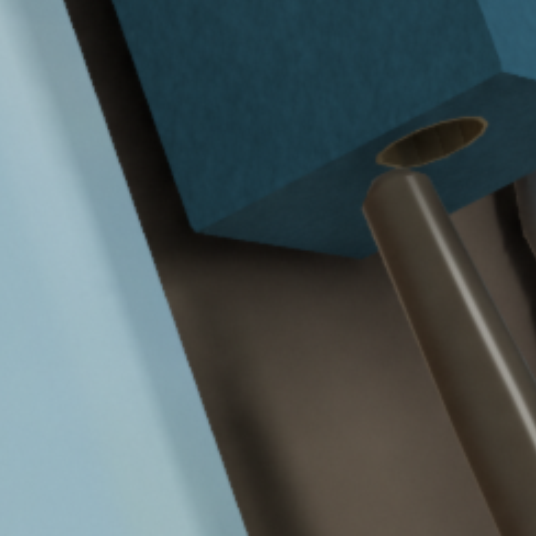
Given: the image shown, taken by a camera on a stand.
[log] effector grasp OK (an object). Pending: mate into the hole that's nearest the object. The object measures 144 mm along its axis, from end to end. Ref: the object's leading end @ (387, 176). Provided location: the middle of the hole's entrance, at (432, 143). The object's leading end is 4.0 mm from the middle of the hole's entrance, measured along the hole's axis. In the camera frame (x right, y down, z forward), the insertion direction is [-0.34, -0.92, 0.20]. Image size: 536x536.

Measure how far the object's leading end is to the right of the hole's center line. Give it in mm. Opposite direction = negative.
-4.3
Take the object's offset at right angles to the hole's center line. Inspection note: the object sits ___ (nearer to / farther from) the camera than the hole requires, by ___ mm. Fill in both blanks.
Nearer to, 8.7 mm
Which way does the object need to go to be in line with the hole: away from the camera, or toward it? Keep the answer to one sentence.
It needs to go away from the camera.
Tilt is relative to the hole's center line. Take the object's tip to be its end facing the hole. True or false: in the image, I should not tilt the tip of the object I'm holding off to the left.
True
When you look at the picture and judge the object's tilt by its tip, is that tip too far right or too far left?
The tip is too far left.
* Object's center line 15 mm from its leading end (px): (464, 342)
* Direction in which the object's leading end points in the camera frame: [-0.42, -0.88, 0.23]
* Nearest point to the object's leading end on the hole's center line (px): (448, 187)
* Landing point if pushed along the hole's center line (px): (371, 131)
